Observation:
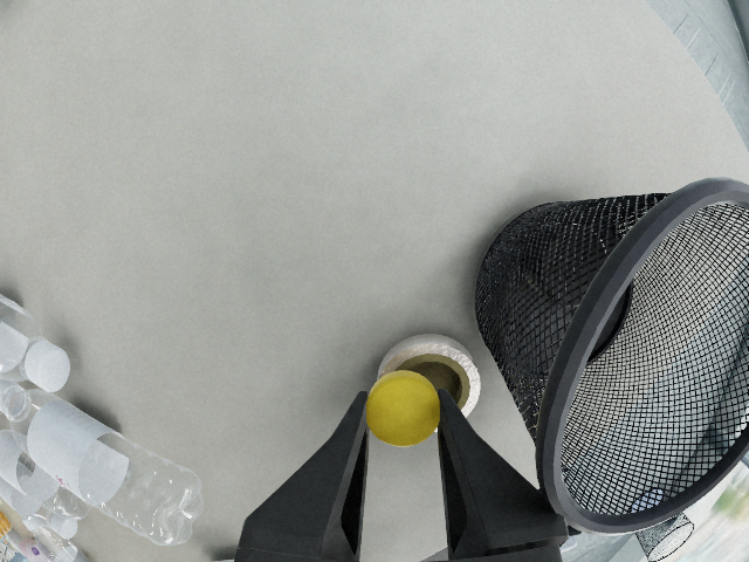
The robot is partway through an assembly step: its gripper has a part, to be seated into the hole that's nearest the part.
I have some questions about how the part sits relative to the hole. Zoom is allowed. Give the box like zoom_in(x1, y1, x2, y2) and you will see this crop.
zoom_in(320, 260, 540, 480)
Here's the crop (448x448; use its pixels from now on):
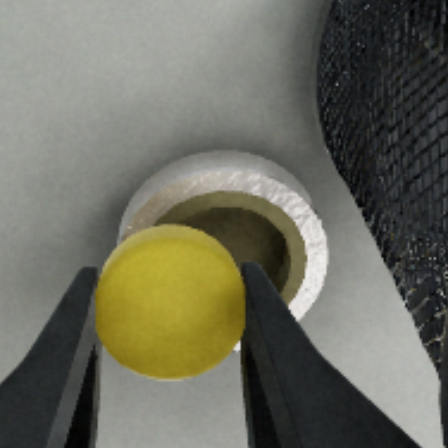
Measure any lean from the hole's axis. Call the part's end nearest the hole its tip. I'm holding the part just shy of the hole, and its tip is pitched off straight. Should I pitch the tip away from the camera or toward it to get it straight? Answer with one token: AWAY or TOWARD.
TOWARD
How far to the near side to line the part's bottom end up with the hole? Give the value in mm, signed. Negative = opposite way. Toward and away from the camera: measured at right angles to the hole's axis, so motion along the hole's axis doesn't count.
-2.8
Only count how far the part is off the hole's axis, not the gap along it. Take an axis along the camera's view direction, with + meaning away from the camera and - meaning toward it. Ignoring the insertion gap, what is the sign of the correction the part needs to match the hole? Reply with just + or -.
+
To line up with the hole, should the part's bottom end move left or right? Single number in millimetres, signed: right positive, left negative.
11.4
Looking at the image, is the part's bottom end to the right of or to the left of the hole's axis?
Left
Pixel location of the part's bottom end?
(170, 294)
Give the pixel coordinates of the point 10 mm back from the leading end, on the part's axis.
(170, 309)
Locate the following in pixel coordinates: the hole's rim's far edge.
(225, 324)
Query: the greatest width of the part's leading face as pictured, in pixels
144 px
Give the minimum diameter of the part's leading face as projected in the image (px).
135 px
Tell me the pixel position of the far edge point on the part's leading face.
(175, 359)
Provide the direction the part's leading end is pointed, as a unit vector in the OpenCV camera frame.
[0.07, 0.06, 1.00]
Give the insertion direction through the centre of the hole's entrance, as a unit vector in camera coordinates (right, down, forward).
[0.07, -0.20, 0.98]
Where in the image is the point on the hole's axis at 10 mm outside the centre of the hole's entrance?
(226, 291)
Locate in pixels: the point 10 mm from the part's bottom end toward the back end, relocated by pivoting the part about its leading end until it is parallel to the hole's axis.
(169, 321)
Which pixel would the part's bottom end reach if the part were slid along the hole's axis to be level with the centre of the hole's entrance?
(170, 261)
